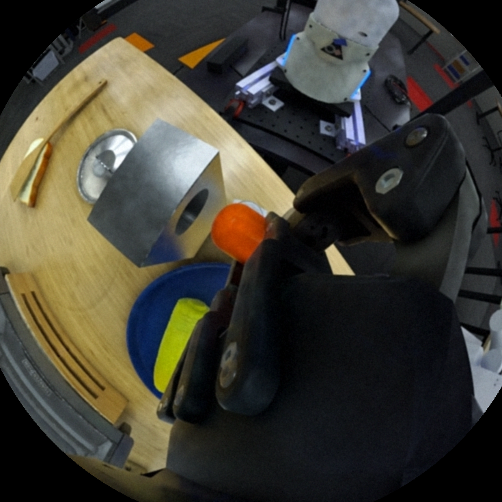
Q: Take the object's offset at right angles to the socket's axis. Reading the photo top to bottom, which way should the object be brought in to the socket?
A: Toward the bottom
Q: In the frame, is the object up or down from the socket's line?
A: It's up from the line in the frame.
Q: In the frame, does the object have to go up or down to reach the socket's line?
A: It has to go down in the frame.
